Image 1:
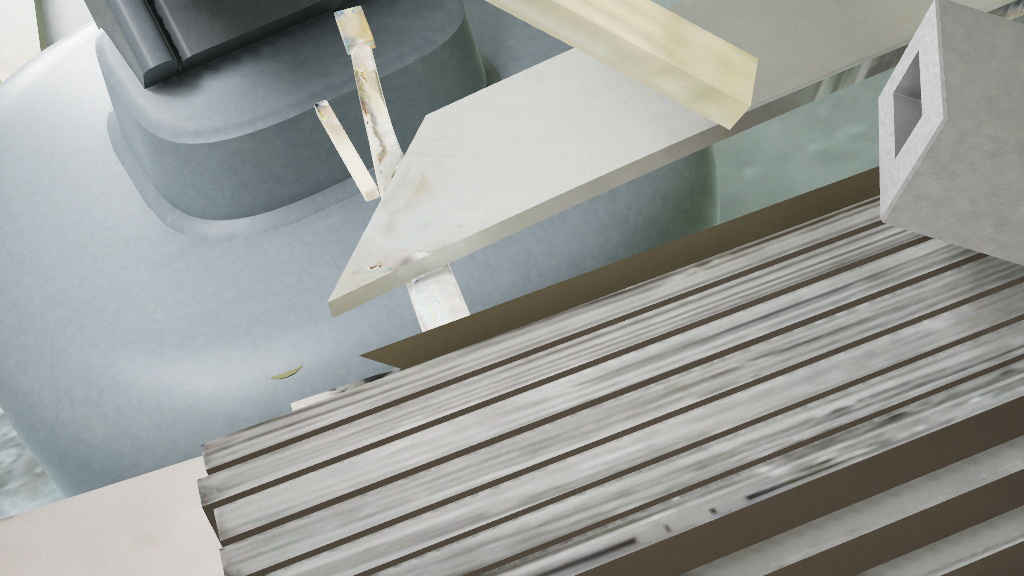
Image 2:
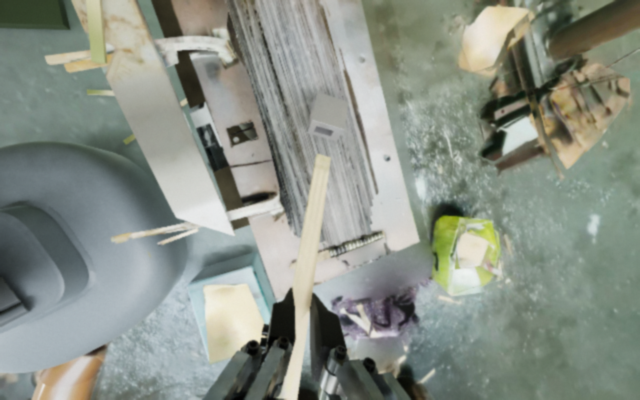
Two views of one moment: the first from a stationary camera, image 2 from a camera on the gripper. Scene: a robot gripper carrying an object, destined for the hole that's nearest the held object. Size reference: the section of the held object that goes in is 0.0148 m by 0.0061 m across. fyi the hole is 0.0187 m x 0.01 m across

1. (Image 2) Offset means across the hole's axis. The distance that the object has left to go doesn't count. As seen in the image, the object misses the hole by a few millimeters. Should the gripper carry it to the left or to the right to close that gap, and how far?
To the left, 4 mm

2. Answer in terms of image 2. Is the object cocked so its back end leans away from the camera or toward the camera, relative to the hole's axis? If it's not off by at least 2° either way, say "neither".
Toward

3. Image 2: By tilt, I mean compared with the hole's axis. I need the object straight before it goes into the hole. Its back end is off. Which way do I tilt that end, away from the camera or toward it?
Away from the camera.

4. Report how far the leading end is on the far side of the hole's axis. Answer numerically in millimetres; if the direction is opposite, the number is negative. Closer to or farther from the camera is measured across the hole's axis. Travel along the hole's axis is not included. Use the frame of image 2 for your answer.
5

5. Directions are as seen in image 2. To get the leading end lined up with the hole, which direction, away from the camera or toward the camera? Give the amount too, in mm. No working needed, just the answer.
Toward, 5 mm

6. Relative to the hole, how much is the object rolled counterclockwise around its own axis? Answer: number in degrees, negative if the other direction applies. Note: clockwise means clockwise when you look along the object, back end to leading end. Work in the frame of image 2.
2

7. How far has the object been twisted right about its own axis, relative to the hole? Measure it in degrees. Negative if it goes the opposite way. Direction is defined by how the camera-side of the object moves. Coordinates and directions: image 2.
-2

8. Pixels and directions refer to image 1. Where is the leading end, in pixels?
(745, 94)

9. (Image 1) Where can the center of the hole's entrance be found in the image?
(907, 103)

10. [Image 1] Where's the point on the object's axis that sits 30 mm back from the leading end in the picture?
(588, 9)

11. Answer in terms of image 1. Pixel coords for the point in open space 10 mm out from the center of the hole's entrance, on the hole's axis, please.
(850, 86)

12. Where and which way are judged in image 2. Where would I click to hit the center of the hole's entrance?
(323, 131)

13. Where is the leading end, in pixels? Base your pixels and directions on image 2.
(323, 157)

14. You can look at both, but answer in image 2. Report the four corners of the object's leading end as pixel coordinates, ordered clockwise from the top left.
(316, 153), (330, 157), (329, 161), (315, 157)

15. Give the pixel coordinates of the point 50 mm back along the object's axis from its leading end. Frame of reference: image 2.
(316, 199)

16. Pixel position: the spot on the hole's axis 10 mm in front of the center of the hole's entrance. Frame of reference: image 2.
(322, 139)

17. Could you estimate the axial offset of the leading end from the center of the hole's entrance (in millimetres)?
27 mm

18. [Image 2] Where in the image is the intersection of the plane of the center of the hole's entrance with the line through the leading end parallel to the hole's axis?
(326, 134)

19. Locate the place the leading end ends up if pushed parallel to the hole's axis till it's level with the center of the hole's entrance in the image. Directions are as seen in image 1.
(895, 140)
